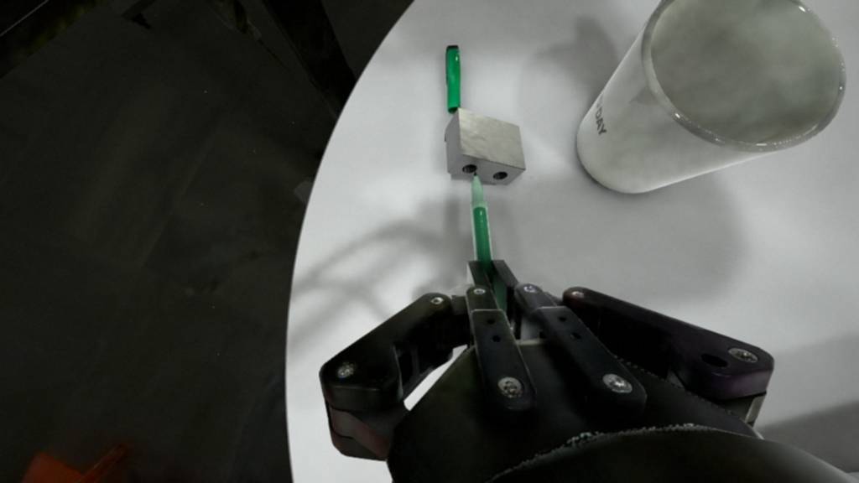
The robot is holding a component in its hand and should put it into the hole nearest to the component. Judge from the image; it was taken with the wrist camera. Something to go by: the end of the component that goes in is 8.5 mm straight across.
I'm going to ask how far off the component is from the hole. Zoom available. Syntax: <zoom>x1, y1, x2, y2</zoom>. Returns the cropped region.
<zoom>420, 150, 520, 250</zoom>
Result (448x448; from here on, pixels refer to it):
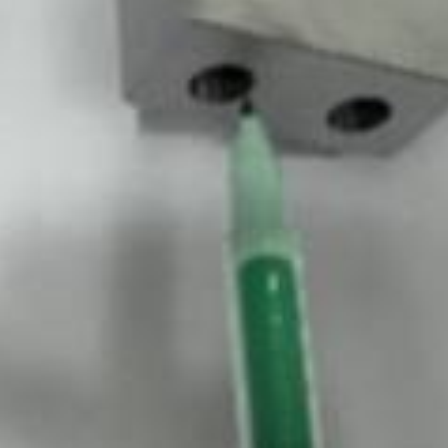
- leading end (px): [245, 93]
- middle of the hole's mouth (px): [221, 84]
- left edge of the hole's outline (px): [187, 88]
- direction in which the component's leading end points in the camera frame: [-0.03, -0.93, 0.36]
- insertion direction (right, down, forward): [-0.02, -0.93, 0.36]
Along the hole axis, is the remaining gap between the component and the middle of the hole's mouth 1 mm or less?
yes
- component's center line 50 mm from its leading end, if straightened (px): [273, 402]
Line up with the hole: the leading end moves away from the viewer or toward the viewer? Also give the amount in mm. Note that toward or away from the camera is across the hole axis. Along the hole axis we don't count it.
toward, 2.8 mm
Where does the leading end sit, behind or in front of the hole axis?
behind
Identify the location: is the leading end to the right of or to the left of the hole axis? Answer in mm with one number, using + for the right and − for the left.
+3.5
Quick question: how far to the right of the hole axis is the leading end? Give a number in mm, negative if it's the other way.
+3.5
